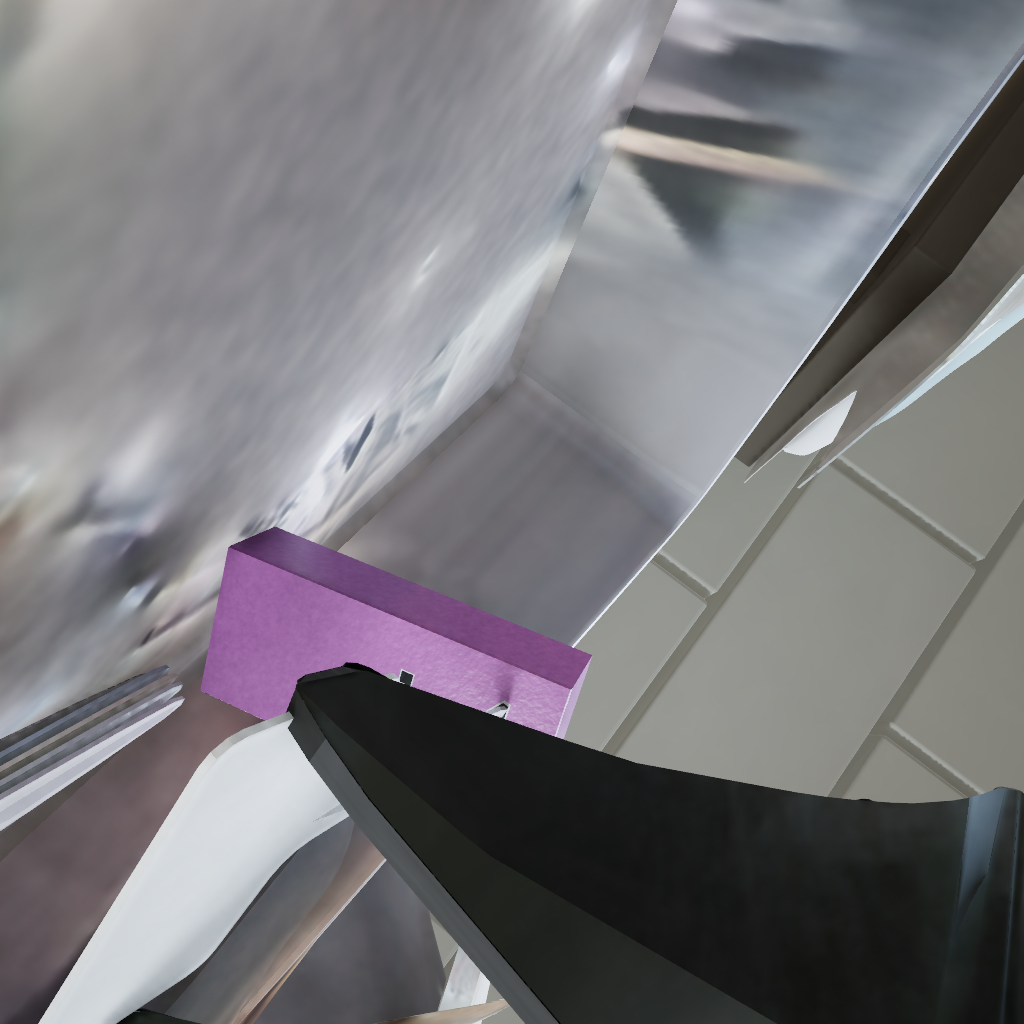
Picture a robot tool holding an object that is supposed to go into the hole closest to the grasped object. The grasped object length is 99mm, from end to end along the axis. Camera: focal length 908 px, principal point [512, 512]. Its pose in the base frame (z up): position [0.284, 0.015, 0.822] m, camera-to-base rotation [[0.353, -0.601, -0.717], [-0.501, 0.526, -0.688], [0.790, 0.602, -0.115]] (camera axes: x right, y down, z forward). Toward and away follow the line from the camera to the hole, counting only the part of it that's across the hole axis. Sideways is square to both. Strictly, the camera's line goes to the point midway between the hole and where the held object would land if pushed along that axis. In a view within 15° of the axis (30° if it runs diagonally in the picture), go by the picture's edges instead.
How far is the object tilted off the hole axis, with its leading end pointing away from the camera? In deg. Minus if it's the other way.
2
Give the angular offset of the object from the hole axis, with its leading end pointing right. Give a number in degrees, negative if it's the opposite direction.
12
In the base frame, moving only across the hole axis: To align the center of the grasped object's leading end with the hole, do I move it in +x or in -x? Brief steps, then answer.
Move right ≈ -0.6 mm, along [0.01, -0.01, 1.00]
Move away from the camera ≈ 2.5 mm, along [-0.91, 0.42, 0.01]
x: -0.6 × 0.01 + 2.5 × -0.91 = -2.3 mm
Answer: -x
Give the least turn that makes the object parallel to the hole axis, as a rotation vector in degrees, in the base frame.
[11, -5, 2]
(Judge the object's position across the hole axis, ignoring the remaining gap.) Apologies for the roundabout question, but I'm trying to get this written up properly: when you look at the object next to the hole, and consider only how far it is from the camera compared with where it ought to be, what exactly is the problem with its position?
It's too close to the camera
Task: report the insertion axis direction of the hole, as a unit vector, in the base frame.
[-0.42, -0.91, 0.00]
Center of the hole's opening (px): [495, 716]
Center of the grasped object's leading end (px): [503, 711]
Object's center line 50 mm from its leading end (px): [358, 792]
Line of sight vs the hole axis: 32°
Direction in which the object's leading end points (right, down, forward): [0.45, -0.06, 0.89]
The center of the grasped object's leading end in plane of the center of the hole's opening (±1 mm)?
Yes
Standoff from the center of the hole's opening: 0.4 mm
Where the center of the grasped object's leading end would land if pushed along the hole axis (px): [503, 710]
